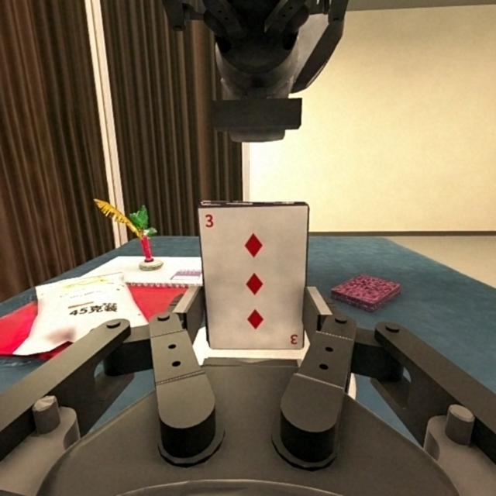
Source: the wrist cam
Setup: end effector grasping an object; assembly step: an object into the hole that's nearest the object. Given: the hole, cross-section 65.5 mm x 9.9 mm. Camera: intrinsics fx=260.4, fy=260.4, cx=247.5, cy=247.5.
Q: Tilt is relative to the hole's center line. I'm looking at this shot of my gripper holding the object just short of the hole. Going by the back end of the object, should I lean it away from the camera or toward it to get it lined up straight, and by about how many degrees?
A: Away from the camera, 3°
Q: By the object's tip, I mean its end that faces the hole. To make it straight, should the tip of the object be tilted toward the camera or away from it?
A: The tip should be tilted 3° toward the camera.
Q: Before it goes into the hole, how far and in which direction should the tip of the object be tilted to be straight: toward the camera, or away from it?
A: 3° toward the camera
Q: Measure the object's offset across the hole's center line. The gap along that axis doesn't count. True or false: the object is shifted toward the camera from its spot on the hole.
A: True
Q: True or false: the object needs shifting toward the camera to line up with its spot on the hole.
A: False
